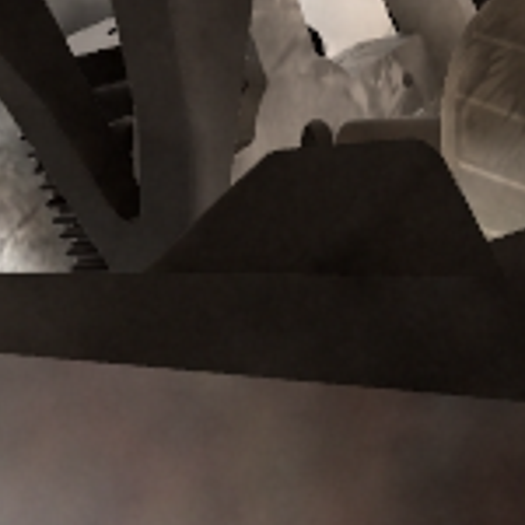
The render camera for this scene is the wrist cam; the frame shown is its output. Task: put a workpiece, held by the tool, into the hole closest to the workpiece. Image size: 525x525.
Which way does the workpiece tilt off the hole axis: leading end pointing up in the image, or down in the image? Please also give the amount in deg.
0 degrees
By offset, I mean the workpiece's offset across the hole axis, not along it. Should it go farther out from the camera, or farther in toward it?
Farther out from the camera, 4 mm.
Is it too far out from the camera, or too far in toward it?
Too far in toward the camera, 4 mm.
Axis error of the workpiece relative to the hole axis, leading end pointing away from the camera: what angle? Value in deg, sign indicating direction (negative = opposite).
9
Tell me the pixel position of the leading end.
(354, 144)
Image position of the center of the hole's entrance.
(317, 143)
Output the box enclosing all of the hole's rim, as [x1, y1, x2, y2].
[301, 118, 333, 168]
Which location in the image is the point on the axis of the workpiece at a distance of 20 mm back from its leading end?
(442, 140)
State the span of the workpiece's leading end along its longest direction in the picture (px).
49
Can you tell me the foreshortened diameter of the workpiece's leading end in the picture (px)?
36
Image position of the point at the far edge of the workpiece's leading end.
(372, 143)
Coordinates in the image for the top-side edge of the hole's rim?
(316, 118)
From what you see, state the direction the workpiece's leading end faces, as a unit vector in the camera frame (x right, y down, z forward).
[-0.71, 0.11, 0.69]
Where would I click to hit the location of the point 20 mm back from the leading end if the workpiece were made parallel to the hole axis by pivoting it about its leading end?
(455, 138)
